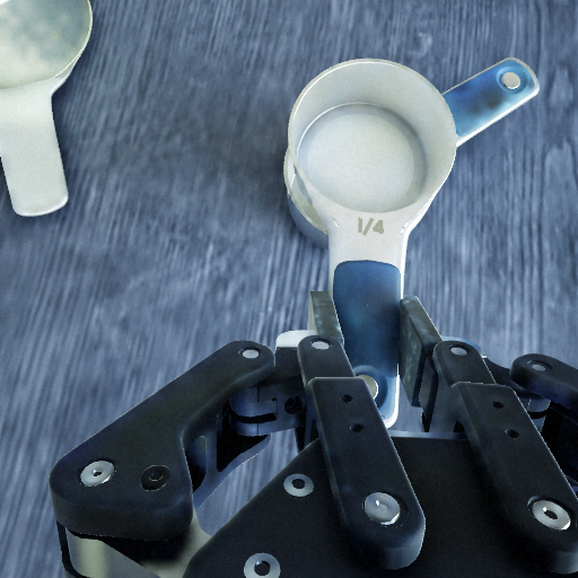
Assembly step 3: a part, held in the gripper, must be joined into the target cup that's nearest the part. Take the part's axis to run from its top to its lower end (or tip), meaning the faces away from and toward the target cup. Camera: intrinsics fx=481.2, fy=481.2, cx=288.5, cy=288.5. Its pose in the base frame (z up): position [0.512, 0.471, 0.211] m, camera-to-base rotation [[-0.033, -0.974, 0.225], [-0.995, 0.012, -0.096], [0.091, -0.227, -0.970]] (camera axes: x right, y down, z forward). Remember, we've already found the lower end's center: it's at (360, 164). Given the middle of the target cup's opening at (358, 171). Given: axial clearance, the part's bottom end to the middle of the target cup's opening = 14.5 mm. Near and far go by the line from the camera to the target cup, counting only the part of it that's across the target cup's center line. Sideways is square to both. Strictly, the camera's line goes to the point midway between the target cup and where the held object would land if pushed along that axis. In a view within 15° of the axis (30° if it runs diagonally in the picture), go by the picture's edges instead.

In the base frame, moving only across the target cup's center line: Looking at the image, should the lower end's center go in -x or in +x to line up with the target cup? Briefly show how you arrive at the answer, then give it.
Move right ≈ 0.7 mm, along [-0.47, -0.88, 0.00]
Move away from the camera ≈ 5.1 mm, along [0.88, -0.47, 0.00]
x: 0.7 × -0.47 + 5.1 × 0.88 = 4.2 mm
=> +x
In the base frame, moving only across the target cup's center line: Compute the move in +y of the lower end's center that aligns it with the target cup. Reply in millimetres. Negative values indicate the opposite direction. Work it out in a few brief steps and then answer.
Move right ≈ 0.7 mm, along [-0.47, -0.88, 0.00]
Move away from the camera ≈ 5.1 mm, along [0.88, -0.47, 0.00]
y: 0.7 × -0.88 + 5.1 × -0.47 = -3.0 mm
=> -3.0
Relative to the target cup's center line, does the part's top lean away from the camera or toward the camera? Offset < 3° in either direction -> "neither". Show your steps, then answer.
If it were straight, the part would be seen about 31° from end-on
It's seen about 26° from end-on
Its top leans 31 - 26 = 5° toward the camera, so its lower end points away from the camera
=> toward
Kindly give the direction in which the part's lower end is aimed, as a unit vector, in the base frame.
[0.07, -0.06, -1.00]
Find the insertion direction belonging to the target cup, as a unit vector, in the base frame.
[0.00, 0.00, -1.00]
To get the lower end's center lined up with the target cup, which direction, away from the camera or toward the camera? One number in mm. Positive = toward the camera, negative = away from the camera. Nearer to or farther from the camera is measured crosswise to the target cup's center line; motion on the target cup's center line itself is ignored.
-5.1
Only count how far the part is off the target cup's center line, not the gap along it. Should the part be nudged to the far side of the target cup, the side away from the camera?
Yes
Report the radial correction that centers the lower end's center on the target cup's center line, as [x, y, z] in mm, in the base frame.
[4.2, -3.0, 0.0]
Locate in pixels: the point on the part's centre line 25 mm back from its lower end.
(373, 135)
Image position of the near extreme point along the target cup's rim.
(329, 231)
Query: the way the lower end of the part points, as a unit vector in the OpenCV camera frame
[-0.03, 0.16, 0.99]
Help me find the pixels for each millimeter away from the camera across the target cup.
2.1
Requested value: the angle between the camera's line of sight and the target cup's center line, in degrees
30°
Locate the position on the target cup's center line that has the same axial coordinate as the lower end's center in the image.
(367, 155)
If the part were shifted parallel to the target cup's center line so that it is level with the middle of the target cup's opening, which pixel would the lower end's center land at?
(352, 180)
